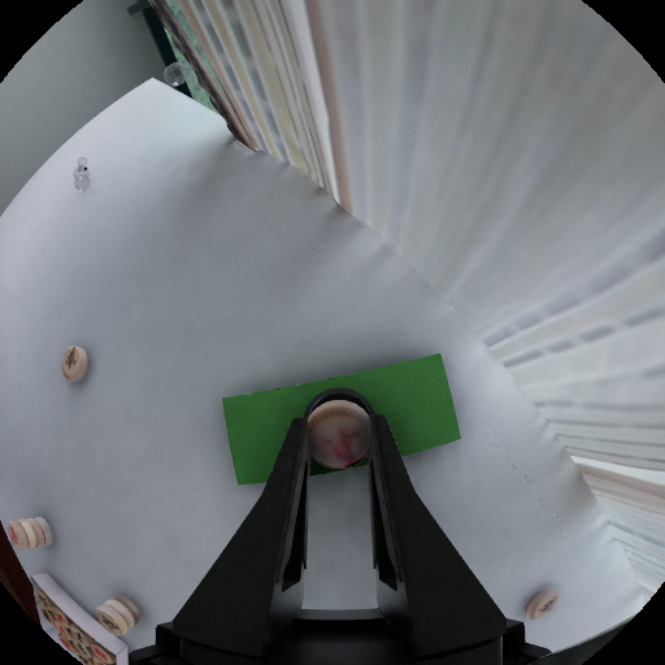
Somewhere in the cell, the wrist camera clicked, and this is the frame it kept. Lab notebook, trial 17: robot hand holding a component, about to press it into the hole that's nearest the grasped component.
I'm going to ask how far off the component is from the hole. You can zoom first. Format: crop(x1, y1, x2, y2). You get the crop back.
crop(270, 360, 400, 490)
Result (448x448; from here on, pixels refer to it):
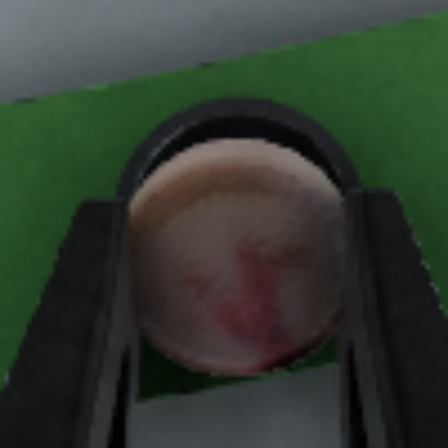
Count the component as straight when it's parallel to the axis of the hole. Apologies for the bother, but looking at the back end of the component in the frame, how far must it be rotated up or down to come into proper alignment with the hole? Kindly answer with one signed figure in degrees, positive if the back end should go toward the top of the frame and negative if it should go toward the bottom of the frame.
+17°
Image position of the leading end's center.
(238, 243)
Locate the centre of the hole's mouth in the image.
(239, 222)
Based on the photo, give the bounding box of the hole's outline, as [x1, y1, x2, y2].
[128, 112, 351, 330]
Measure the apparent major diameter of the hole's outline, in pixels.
224 px
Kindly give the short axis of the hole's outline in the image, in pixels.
218 px
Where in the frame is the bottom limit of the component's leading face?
(238, 342)
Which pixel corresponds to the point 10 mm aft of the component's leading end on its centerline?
(237, 276)
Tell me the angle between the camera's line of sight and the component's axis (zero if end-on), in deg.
21°
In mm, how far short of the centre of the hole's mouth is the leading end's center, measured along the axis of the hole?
Hard to tell when looking along the axis: roughly 8 to 22 mm. A look from the side would settle it.
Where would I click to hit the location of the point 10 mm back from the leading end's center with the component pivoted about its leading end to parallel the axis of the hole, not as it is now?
(236, 249)
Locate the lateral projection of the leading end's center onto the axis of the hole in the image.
(238, 227)
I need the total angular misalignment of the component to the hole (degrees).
17°
